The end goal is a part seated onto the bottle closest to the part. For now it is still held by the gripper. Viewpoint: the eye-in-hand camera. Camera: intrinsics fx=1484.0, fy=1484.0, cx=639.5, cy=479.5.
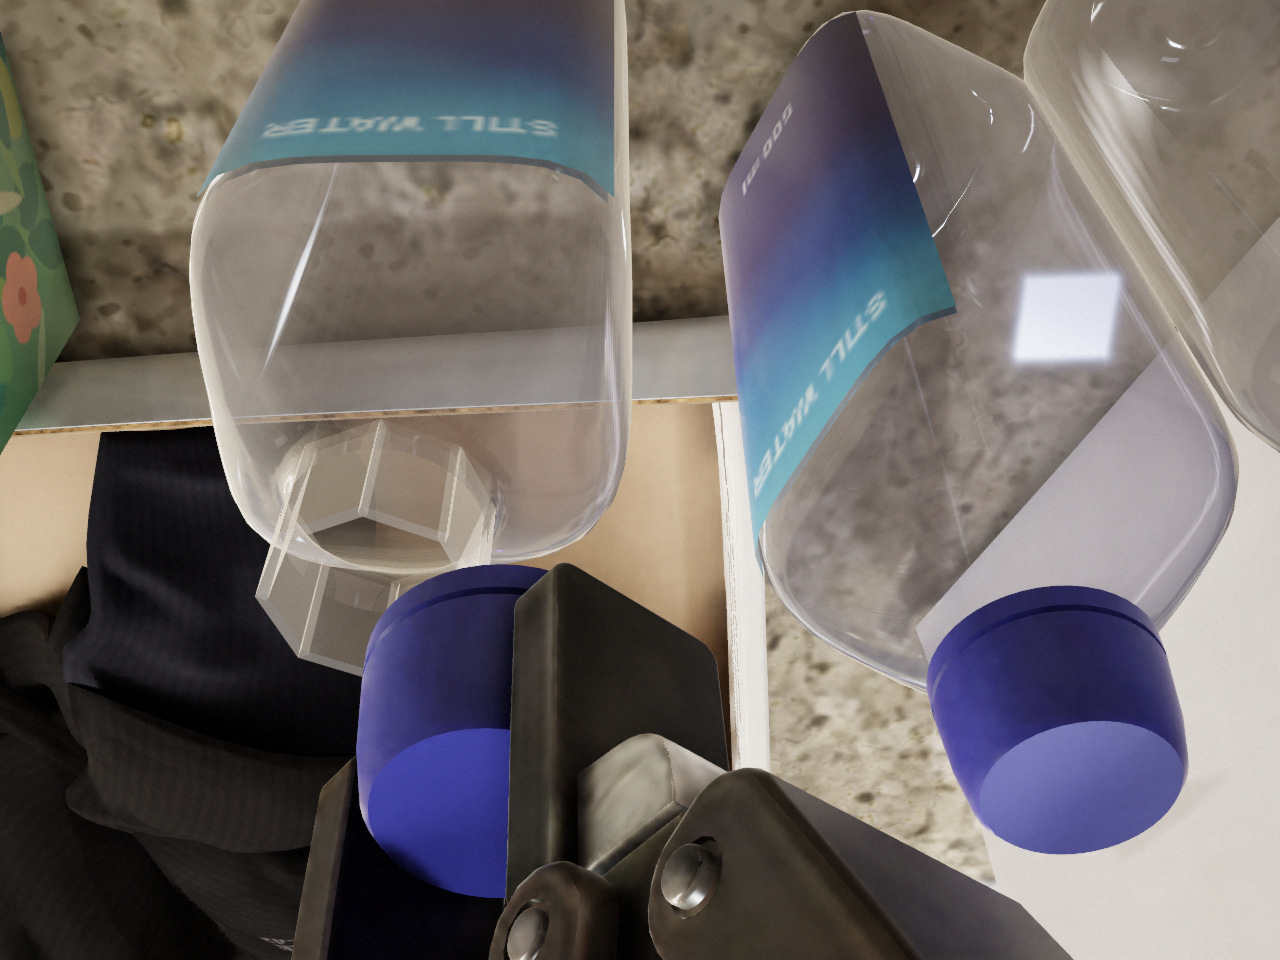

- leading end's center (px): (508, 668)
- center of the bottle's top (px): (371, 597)
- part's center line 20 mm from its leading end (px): (494, 806)
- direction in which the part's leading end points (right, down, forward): [0.00, -0.59, 0.81]
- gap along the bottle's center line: 8.3 mm
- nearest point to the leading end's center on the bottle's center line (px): (361, 647)
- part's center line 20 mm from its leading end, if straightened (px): (497, 805)
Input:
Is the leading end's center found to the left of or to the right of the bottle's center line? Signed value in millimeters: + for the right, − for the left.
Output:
16.4
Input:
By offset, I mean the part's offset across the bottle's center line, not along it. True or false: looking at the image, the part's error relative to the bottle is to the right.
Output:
True
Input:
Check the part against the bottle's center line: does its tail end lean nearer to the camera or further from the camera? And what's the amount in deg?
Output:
0°
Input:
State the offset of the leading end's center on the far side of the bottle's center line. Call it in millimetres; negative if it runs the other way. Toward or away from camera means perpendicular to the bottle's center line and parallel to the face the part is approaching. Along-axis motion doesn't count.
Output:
0.5
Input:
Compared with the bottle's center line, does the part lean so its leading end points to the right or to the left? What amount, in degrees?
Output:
right, 1°
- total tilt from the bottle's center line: 1°
